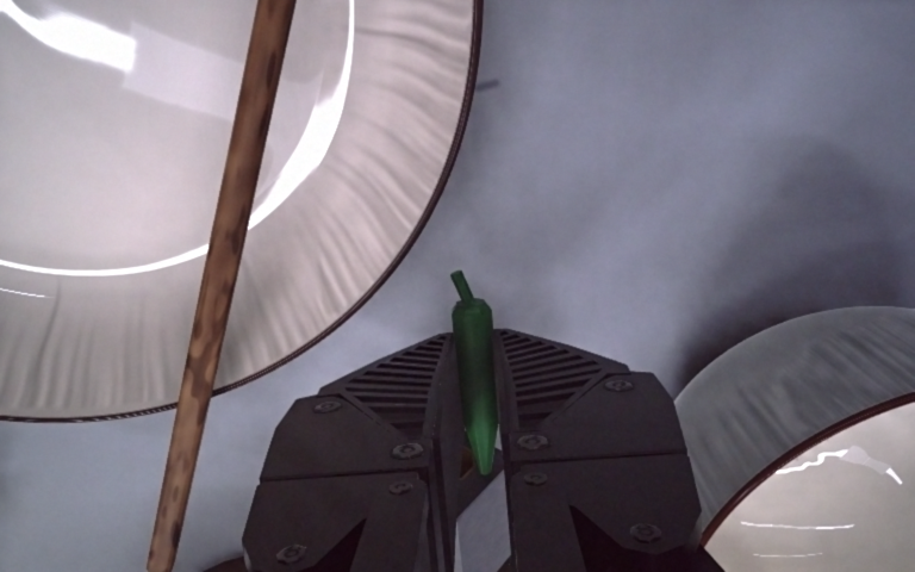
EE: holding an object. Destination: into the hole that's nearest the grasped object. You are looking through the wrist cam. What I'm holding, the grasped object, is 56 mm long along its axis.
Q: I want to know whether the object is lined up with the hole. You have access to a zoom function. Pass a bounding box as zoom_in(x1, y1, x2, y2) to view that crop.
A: zoom_in(350, 330, 560, 540)
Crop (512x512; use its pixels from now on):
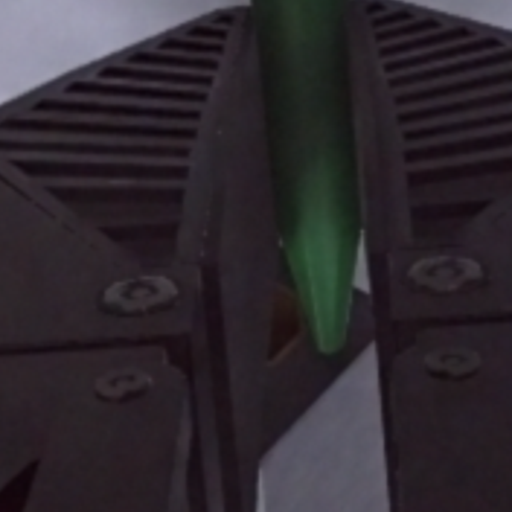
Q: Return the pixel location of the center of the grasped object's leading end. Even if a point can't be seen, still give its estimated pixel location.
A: [330, 347]
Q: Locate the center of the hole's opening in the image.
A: [244, 321]
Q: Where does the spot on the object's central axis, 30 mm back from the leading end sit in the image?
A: [308, 95]
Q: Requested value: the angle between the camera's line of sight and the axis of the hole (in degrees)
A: 43.9 degrees
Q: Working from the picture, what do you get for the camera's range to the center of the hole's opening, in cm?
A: 17.7 cm
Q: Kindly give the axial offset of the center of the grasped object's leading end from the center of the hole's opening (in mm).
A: 1 mm
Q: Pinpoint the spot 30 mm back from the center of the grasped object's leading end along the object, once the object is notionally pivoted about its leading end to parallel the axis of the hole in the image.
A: [313, 136]
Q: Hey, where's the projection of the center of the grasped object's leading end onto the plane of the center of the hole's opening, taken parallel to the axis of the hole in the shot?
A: [330, 353]
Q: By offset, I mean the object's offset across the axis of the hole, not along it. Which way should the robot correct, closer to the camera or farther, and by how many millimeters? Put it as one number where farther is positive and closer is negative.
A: +6 mm
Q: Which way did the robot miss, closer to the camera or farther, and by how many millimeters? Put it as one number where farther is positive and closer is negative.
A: -6 mm
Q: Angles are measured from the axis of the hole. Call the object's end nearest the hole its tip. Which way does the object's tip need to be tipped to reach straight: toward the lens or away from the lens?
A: Away from the lens, by 15.3°.
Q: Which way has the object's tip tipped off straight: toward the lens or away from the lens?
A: Toward the lens, by 15.3°.
